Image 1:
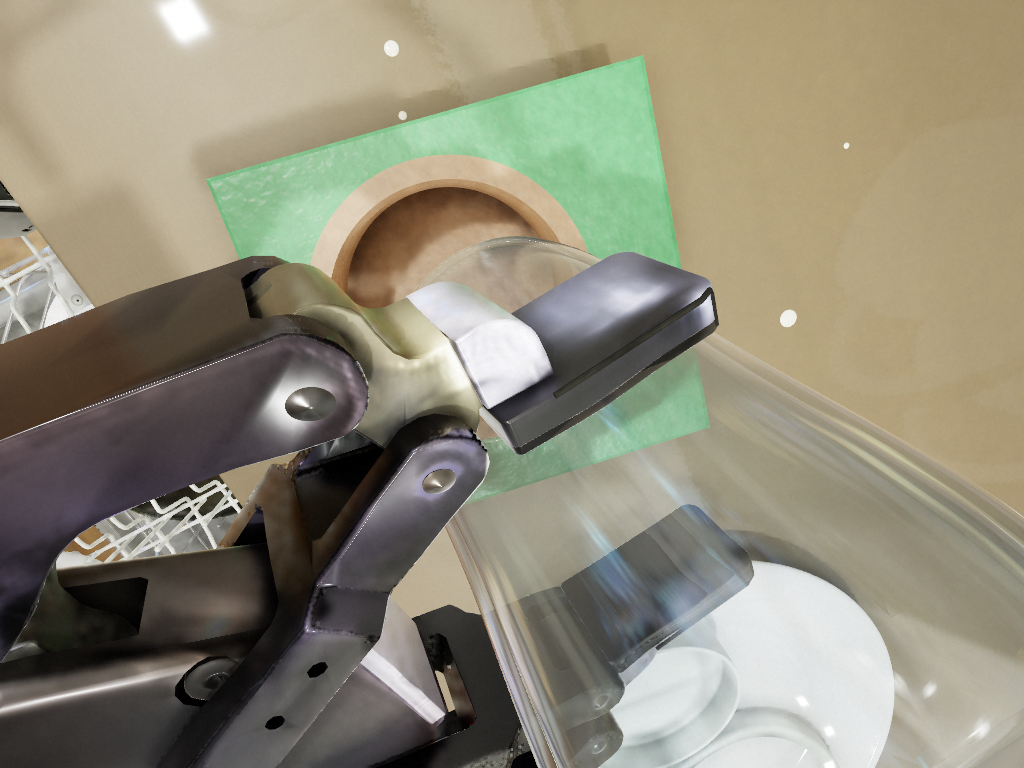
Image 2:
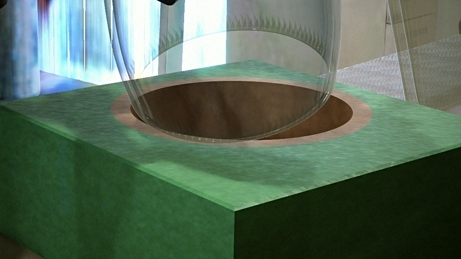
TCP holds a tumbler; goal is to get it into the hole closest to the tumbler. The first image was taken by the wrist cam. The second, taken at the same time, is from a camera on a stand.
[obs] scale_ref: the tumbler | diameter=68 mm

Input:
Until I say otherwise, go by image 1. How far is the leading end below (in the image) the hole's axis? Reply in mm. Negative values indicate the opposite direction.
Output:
9.3

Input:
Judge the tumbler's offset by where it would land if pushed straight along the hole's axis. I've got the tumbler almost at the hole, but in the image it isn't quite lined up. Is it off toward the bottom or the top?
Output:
bottom

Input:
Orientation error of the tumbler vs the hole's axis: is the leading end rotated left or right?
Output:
left

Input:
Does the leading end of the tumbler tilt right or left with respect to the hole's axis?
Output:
left

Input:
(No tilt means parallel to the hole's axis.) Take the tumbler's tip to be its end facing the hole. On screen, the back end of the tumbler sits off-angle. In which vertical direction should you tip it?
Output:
Up

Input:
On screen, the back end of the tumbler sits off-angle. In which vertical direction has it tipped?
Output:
Down
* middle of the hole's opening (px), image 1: [456, 309]
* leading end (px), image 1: [504, 348]
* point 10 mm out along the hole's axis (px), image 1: [457, 314]
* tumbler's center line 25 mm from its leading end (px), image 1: [542, 393]
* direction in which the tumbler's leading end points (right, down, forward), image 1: [-0.38, -0.48, 0.79]
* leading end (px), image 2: [232, 82]
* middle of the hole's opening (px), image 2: [241, 107]
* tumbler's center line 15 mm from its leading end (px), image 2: [227, 40]
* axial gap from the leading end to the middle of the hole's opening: 12.2 mm
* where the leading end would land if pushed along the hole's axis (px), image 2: [231, 120]
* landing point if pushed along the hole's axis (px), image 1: [499, 339]
